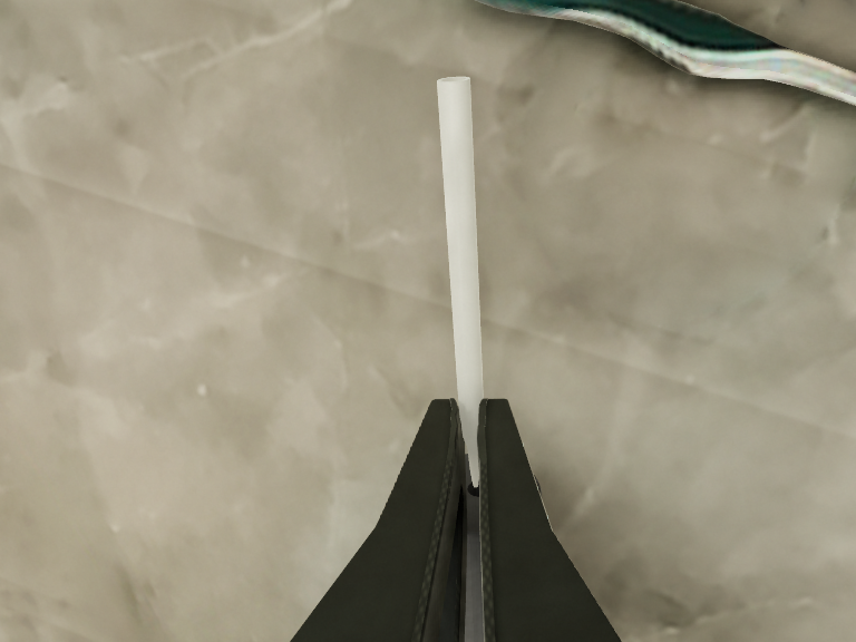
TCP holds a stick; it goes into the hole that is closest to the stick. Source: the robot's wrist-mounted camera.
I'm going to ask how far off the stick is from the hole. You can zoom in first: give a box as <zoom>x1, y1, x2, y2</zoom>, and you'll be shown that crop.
<zoom>380, 340, 630, 590</zoom>
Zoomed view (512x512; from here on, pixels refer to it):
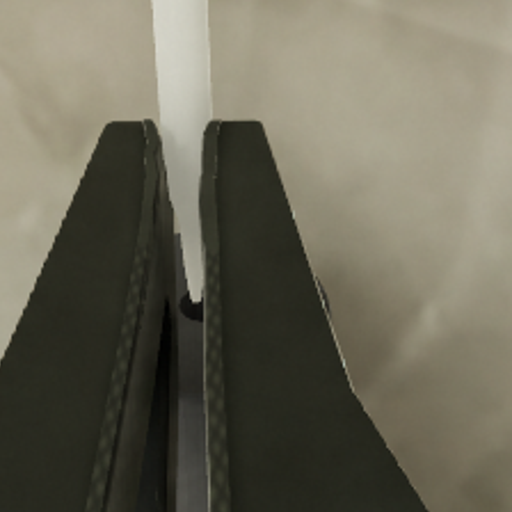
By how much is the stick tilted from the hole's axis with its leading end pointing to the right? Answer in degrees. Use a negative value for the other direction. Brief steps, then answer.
Leading end at (196, 300)
30 mm back along its center line: (182, 45)
If it were straight, that would be at (186, 25)
The difference has a component of 4.6 px to the left
At about 11.5 px/mm, that's 4.6 / 11.5 = 0.4 mm
Its tail end leans asin(0.4 / 30) = 1° that way, so its leading end points to the right
=> +1
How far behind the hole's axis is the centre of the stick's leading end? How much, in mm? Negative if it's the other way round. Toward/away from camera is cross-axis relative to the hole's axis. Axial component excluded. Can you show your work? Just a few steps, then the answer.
Leading end at (196, 300), hole at (203, 305)
Gap along the axis ≈ 8.2 mm
Pushed straight in, it lands at (198, 366)
Its miss has a component of 61.2 px toward the viewer
Scale that way ≈ 6.47 px/mm
Offset = 61.2 / 6.47 = 9.5 mm
=> -9.5
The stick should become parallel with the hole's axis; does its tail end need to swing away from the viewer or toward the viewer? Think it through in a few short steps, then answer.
If it were straight, the stick would be seen about 51° from end-on
It's seen about 45° from end-on
Its tail end leans 51 - 45 = 6° toward the viewer, so its leading end points away from the viewer
=> Away
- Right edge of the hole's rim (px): (229, 304)
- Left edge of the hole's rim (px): (178, 305)
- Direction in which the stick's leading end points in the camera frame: [0.08, 0.87, 0.50]
